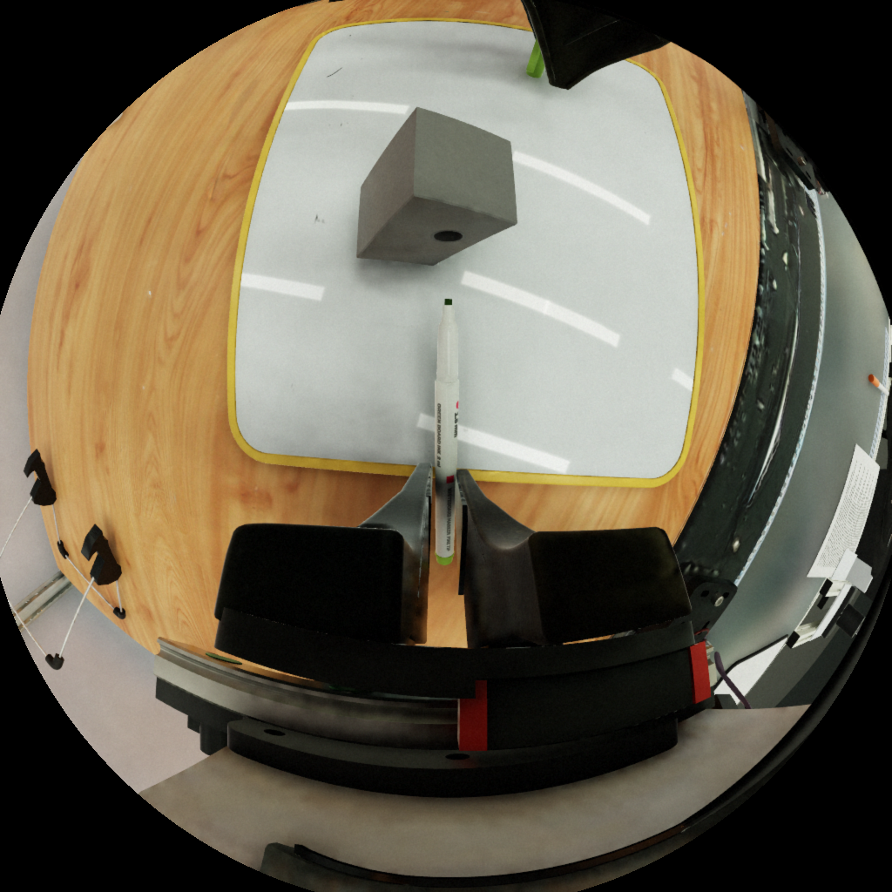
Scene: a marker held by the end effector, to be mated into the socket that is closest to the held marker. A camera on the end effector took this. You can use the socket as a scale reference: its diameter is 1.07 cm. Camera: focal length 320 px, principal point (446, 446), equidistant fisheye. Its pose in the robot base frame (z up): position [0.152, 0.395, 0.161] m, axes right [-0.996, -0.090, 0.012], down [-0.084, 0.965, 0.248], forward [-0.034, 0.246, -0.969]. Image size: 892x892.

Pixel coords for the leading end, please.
(448, 298)

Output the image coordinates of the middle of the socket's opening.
(448, 236)

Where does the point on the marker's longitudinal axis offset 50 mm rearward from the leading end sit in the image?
(446, 420)

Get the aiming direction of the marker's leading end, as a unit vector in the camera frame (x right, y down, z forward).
[0.01, -0.91, -0.43]

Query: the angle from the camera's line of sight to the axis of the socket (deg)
67°

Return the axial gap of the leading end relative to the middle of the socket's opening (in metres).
0.0240 m

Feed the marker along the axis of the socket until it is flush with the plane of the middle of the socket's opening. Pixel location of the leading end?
(448, 242)

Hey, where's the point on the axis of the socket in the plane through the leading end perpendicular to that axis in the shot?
(448, 295)

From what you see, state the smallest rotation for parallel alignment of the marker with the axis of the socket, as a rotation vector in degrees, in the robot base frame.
[11, 1, 1]

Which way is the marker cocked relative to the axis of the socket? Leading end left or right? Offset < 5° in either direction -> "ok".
ok

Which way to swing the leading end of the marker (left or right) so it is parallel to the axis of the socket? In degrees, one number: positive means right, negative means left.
-1

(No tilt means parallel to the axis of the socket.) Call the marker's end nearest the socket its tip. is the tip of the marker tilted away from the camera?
no

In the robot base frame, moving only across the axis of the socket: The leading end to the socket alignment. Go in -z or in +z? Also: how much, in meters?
+z, 0.0063 m

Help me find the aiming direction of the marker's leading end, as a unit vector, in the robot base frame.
[0.08, -0.98, 0.19]

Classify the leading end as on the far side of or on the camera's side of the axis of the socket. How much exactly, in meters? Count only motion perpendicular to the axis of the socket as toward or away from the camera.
Far side, 0.0063 m
